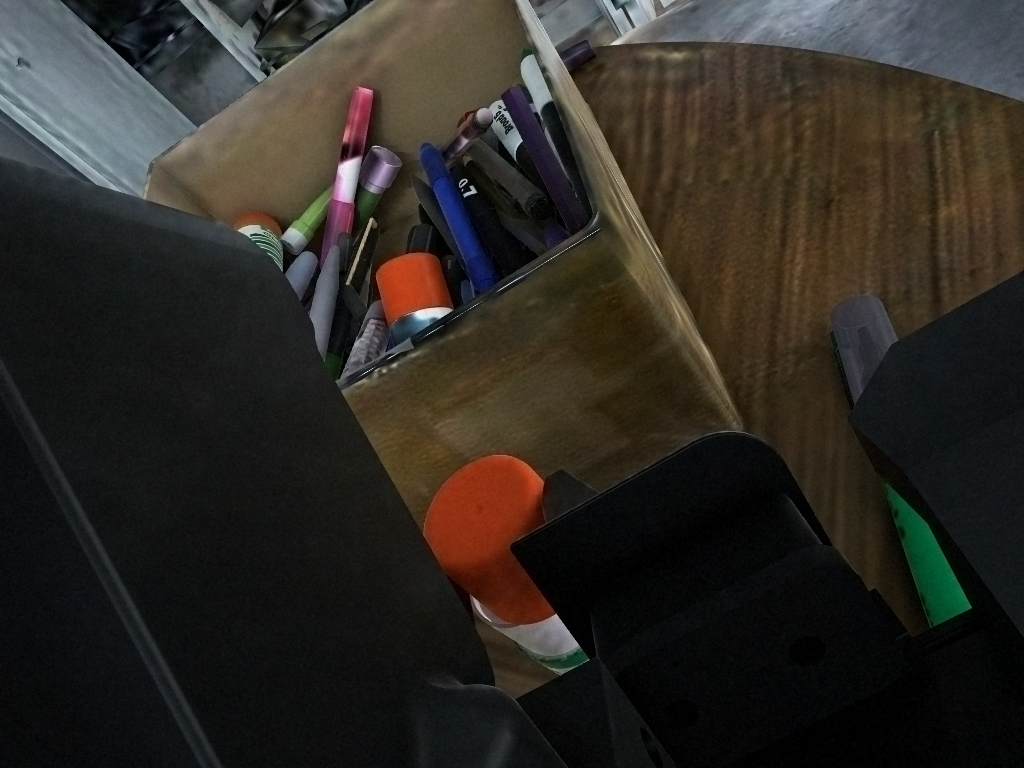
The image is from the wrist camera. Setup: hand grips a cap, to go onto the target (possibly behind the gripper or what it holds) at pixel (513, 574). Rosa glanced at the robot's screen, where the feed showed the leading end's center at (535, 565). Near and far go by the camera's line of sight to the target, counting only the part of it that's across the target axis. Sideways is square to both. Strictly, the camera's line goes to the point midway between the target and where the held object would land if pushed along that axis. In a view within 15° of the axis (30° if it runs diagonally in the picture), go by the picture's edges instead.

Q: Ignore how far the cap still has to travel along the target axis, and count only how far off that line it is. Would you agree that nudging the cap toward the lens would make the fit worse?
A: Yes
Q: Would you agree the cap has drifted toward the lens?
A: Yes
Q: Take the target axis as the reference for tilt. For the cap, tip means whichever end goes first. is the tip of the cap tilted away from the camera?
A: no
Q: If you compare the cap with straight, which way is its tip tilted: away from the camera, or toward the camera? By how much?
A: Toward the camera, 3 degrees
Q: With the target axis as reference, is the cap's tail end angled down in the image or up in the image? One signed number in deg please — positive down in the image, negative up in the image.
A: -4
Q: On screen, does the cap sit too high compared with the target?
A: Yes
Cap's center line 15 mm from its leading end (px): (498, 530)
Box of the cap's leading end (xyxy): [481, 509, 592, 625]
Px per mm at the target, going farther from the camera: 3.7
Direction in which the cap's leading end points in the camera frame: [0.49, 0.59, 0.64]
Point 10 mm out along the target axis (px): (488, 557)
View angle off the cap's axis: 40 degrees
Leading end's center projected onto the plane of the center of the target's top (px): (542, 570)
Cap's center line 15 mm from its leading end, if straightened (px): (497, 536)
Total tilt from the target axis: 5 degrees
